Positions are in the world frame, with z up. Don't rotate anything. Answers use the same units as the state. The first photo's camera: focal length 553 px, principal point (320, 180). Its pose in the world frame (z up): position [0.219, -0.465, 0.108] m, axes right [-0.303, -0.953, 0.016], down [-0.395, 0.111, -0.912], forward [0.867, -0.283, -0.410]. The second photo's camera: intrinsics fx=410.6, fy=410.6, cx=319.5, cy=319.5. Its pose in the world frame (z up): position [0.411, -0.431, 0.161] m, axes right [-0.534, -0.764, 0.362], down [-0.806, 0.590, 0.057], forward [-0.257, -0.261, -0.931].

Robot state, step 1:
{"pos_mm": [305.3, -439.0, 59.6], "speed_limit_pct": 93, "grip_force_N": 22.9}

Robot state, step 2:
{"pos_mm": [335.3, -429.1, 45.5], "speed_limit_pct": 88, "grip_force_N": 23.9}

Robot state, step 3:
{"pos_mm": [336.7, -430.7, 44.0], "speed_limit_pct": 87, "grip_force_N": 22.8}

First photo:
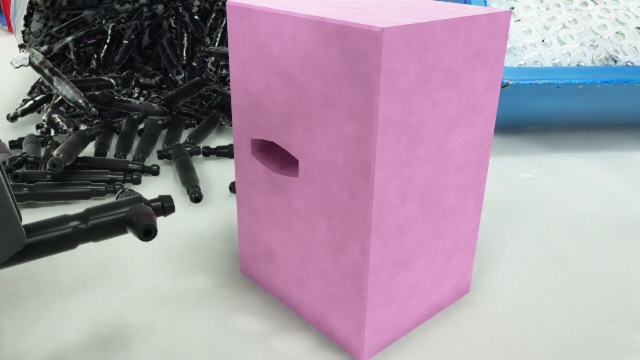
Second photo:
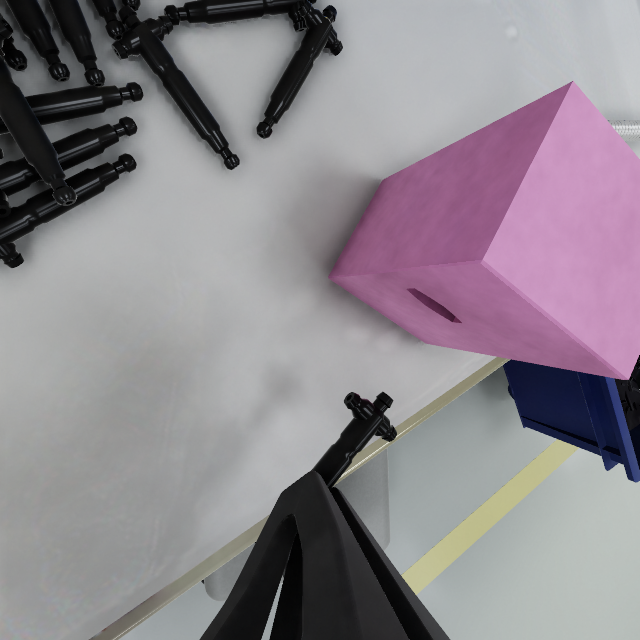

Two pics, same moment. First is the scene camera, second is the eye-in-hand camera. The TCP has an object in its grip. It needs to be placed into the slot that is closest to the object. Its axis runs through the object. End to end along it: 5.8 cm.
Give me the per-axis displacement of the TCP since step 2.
[1.4, -1.6, -1.5]
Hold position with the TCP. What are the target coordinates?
[336.7, -430.7, 44.0]
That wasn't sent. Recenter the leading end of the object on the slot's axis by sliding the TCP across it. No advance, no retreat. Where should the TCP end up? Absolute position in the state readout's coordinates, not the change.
[338.6, -429.9, 47.2]
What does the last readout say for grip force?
22.8 N
